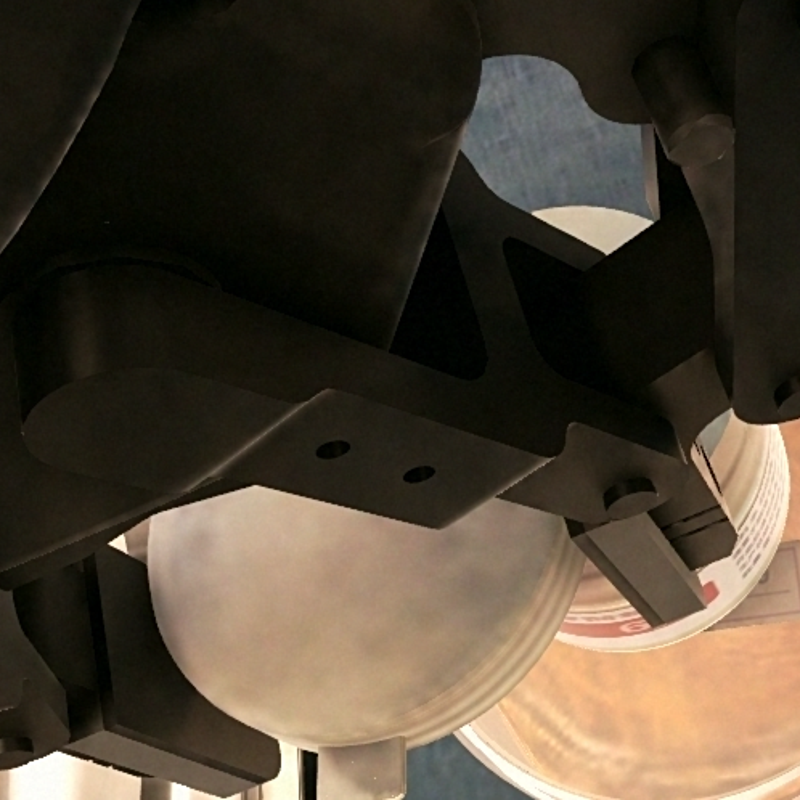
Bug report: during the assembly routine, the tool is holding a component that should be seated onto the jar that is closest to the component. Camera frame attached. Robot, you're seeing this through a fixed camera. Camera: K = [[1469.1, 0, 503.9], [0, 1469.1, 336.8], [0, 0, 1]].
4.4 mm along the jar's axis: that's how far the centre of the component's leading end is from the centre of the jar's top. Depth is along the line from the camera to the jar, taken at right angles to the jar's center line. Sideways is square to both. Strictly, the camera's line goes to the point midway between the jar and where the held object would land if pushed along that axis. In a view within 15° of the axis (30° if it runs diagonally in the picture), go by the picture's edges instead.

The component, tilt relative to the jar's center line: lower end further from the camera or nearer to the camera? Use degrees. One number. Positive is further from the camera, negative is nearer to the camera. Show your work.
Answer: Lower end at [382, 534]
10 mm back along its center line: [346, 505]
If it were straight, that would be at [348, 505]
The difference has a component of 1.4 px further from the camera
At about 7.53 px/mm, that's 1.4 / 7.53 = 0.2 mm
Its rear end leans asin(0.2 / 10) = 1° that way, so its lower end points nearer to the camera
Answer: -1

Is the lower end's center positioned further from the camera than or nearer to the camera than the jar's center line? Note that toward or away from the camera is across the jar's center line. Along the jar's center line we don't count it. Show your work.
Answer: Lower end at [382, 534], jar at [547, 371]
Gap along the axis ≈ 4.4 mm
Pushed straight on, it lands at [395, 547]
Its miss has a component of 35.1 px nearer to the camera
Scale that way ≈ 7.06 px/mm
Offset = 35.1 / 7.06 = 5.0 mm
Answer: Nearer
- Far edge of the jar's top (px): [440, 256]
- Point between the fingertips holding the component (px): [435, 621]
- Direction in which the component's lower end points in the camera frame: [0.33, 0.45, 0.83]
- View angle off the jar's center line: 31°
